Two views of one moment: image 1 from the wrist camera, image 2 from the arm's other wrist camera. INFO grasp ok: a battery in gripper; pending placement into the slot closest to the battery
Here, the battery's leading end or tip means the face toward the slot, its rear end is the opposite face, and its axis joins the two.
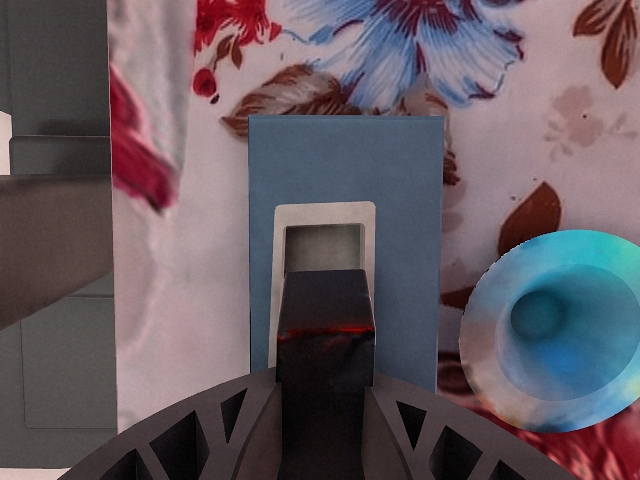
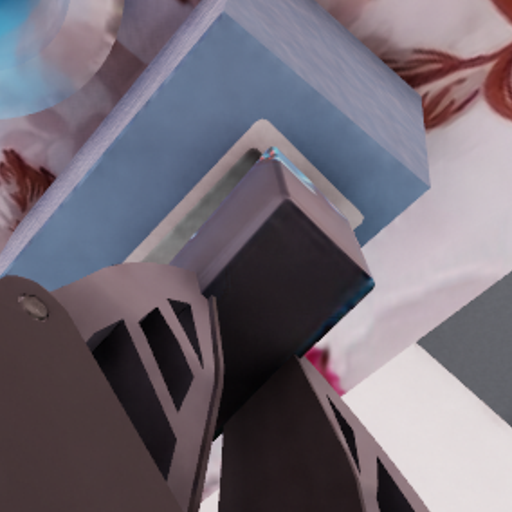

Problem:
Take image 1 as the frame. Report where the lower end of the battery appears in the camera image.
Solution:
(320, 357)
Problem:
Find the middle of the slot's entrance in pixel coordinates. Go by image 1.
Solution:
(319, 320)
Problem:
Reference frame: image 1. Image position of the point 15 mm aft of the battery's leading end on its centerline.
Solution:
(320, 398)
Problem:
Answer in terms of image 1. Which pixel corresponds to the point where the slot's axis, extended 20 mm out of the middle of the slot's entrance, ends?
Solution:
(320, 344)
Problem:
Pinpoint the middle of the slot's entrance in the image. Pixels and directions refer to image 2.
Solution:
(214, 265)
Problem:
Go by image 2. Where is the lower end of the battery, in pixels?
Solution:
(228, 274)
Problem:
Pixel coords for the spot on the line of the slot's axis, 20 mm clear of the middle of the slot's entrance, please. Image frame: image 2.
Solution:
(198, 334)
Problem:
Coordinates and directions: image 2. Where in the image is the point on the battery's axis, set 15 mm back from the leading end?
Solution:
(232, 313)
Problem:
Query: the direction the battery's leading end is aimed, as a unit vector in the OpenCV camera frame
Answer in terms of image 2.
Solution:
[-0.02, -0.42, 0.91]
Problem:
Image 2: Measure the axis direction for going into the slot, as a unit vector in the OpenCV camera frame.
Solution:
[0.14, -0.58, 0.80]
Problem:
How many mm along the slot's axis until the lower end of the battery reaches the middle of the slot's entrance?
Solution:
9.3 mm
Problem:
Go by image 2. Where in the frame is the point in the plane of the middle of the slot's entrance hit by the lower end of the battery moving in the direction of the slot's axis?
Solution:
(235, 244)
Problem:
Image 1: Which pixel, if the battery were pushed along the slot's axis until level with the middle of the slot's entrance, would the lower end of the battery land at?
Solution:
(320, 345)
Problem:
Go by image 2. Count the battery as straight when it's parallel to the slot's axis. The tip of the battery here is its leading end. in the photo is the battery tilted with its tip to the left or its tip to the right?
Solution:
left
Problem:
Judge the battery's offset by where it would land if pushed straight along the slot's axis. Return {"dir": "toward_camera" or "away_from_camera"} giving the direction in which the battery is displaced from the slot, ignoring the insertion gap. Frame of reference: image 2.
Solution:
{"dir": "toward_camera"}
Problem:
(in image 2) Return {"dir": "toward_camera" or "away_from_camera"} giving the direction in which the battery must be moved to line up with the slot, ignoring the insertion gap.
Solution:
{"dir": "away_from_camera"}
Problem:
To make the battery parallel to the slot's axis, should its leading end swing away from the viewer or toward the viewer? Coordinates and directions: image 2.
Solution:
Toward
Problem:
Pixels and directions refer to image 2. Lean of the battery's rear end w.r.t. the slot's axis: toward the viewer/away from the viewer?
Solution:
Toward
